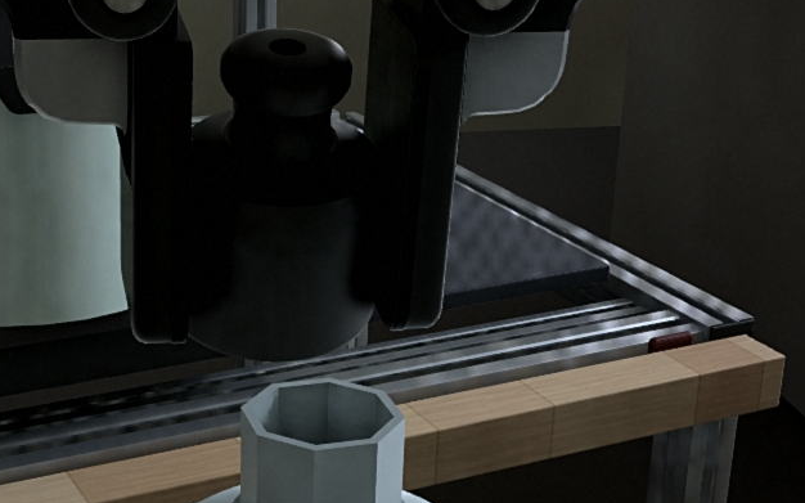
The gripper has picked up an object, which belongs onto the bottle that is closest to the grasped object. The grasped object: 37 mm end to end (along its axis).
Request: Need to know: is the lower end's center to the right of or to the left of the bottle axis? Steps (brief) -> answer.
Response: Lower end at (268, 301), bottle at (322, 412)
Gap along the axis ≈ 18.0 mm
Pushed straight on, it lands at (266, 425)
Its miss has a component of 55.8 px to the left
Scale that way ≈ 7.34 px/mm
Offset = 55.8 / 7.34 = 7.6 mm
=> Left
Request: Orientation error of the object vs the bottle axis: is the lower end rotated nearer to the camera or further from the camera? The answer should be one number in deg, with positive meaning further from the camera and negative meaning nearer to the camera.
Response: 13
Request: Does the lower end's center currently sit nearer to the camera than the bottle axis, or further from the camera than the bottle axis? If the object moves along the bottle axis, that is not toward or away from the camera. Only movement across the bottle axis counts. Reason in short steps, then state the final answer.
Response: Lower end at (268, 301), bottle at (322, 412)
Gap along the axis ≈ 18.0 mm
Pushed straight on, it lands at (266, 425)
Its miss has a component of 14.0 px nearer to the camera
Scale that way ≈ 3.29 px/mm
Offset = 14.0 / 3.29 = 4.3 mm
=> Nearer
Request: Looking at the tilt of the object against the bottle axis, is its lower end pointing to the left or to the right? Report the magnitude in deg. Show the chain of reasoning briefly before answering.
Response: Lower end at (268, 301)
30 mm back along its center line: (283, 97)
If it were straight, that would be at (270, 76)
The difference has a component of 14.4 px to the right
At about 8.22 px/mm, that's 14.4 / 8.22 = 1.8 mm
Its back end leans asin(1.8 / 30) = 3° that way, so its lower end points to the left
=> 3 degrees left
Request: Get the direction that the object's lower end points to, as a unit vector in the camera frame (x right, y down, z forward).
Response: [-0.07, 0.82, 0.57]
